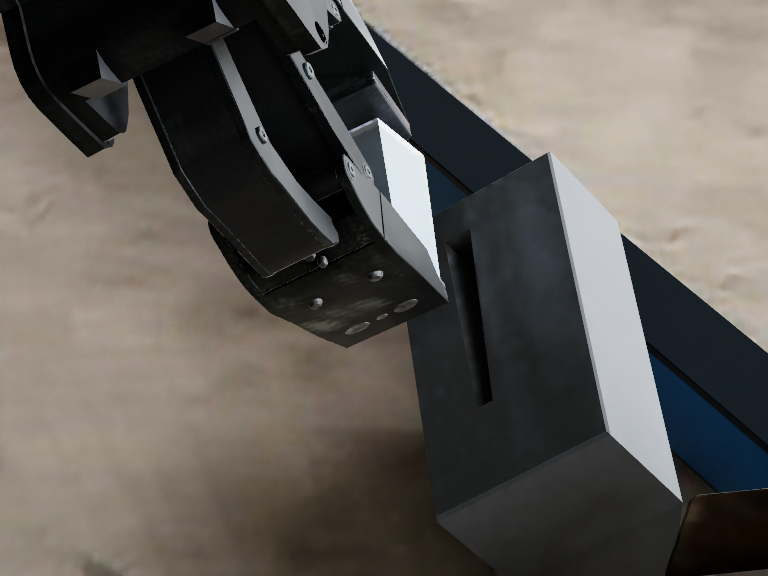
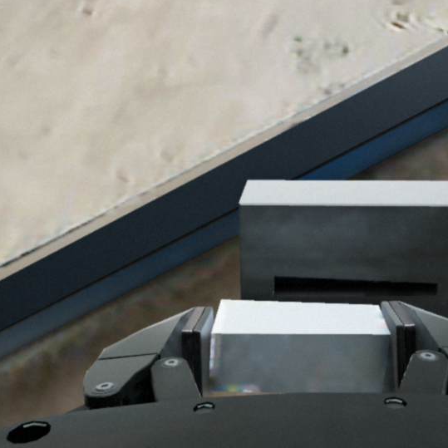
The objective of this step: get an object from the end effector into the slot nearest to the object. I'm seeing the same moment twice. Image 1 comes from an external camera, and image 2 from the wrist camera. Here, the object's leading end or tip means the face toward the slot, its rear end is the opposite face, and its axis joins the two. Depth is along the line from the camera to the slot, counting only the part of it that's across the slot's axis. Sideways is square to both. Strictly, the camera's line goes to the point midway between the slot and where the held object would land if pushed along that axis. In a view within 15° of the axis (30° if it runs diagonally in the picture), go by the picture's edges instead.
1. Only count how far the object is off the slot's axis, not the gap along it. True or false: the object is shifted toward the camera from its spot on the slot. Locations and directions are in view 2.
True

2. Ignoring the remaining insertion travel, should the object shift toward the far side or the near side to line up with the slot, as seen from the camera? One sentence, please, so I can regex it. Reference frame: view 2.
It should shift toward the far side.

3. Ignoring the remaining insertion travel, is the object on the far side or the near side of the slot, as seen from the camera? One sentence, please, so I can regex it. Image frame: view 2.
It is on the near side.

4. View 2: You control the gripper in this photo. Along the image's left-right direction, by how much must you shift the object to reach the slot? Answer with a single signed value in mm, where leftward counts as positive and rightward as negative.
-18 mm
